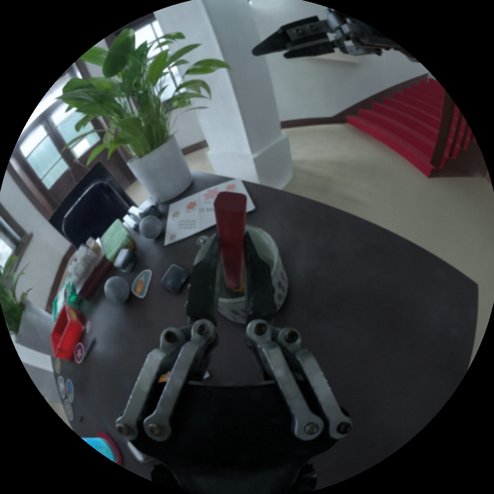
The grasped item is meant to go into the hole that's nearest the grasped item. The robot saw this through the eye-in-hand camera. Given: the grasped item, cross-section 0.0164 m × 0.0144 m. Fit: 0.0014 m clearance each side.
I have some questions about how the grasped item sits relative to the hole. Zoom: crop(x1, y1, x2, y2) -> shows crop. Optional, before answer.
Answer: crop(180, 240, 280, 340)
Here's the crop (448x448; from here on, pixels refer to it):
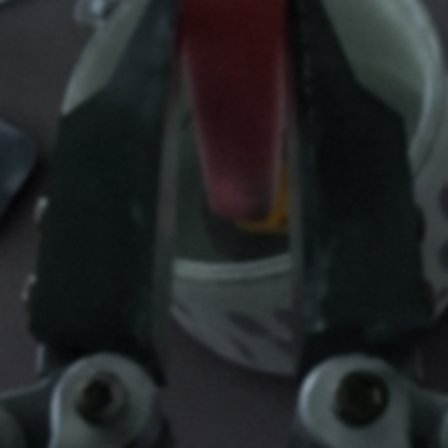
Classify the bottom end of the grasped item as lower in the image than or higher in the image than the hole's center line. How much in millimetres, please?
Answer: lower, 6.7 mm
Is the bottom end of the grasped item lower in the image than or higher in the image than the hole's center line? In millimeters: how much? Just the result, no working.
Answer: lower, 6.7 mm
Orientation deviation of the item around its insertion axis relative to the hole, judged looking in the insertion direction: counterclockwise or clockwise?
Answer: clockwise
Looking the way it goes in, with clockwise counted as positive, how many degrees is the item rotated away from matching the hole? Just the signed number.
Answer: +7
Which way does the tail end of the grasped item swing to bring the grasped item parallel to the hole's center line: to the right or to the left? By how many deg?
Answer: left, 16 deg
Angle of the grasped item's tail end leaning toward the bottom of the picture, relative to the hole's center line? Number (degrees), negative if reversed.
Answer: 4
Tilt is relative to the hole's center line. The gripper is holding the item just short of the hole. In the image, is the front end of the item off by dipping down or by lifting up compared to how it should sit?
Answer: up
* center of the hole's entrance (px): [276, 196]
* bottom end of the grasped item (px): [243, 193]
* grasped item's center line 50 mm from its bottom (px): [238, 103]
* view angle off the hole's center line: 28 deg
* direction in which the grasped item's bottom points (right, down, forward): [-0.05, 0.53, 0.85]
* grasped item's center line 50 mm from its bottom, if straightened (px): [169, 92]
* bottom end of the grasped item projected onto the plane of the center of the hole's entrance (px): [264, 219]
